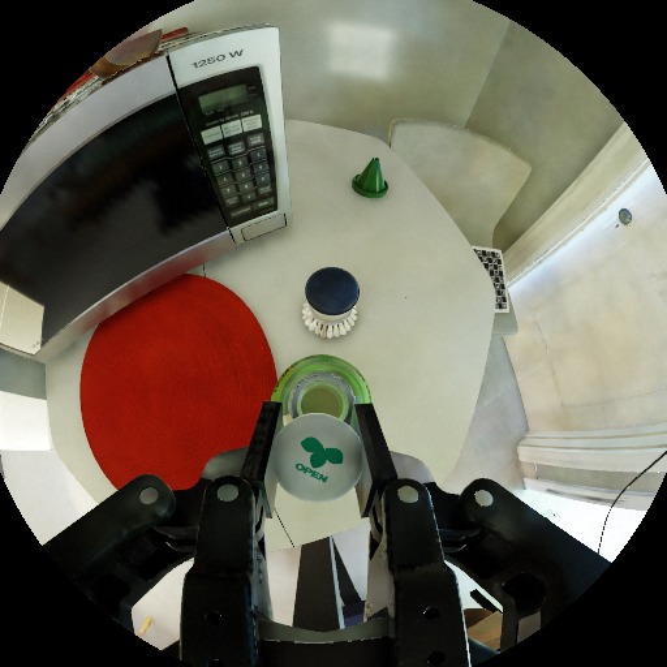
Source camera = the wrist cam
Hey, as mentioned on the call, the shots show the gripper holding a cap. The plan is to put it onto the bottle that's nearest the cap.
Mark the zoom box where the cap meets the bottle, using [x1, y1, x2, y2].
[160, 290, 430, 560]
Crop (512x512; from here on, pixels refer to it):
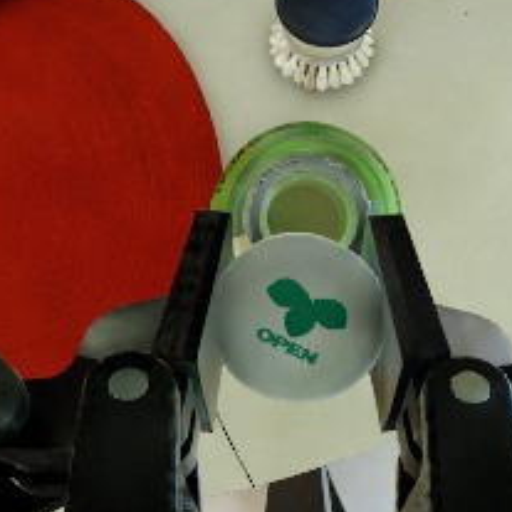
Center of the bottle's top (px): (308, 218)
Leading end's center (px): (297, 305)
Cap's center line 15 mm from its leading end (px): (298, 320)
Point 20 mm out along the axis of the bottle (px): (311, 217)
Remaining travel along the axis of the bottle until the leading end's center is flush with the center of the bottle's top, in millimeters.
Can't tell exactly when looking along the axis: probably 0 to 10 mm. A side view would help.
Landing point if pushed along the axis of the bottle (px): (297, 300)
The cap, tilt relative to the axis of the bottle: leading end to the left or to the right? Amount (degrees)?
Left, 1.2 degrees
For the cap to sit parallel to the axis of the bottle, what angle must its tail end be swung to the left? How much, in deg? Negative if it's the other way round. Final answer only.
1.2
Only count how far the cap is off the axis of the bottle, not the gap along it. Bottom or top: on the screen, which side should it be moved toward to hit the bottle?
top
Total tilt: 1.2 degrees
